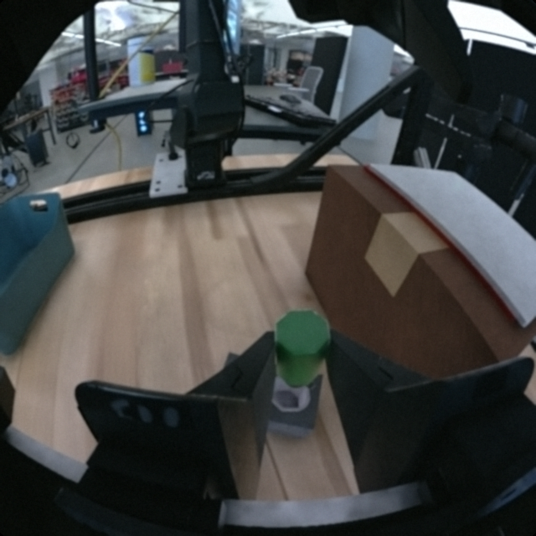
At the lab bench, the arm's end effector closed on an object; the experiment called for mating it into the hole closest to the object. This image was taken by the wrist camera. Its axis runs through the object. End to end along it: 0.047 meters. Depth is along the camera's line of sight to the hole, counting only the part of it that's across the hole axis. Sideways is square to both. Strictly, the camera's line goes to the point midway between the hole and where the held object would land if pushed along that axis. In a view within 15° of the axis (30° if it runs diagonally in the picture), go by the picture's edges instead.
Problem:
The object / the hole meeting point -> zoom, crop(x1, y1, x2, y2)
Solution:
crop(220, 310, 340, 430)
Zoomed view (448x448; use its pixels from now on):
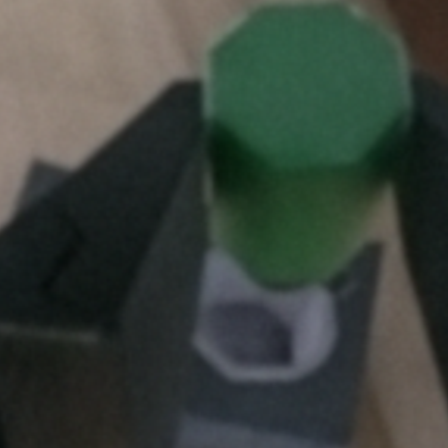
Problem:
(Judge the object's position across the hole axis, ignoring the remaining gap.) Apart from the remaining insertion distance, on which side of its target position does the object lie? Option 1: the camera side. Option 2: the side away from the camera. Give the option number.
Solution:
1
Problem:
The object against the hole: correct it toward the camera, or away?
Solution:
away
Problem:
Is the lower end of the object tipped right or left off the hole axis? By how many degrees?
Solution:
6° right
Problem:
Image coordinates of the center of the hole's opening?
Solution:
[260, 309]
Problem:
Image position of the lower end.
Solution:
[284, 251]
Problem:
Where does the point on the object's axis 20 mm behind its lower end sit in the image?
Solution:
[293, 191]
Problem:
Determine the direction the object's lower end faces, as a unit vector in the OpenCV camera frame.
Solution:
[0.04, 0.71, 0.70]
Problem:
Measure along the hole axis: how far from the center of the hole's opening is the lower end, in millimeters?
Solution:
31 mm
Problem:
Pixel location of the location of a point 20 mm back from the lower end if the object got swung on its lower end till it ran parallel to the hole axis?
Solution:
[310, 191]
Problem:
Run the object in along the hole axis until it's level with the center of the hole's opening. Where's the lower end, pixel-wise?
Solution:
[254, 317]
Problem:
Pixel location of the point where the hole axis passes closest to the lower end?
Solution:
[291, 241]
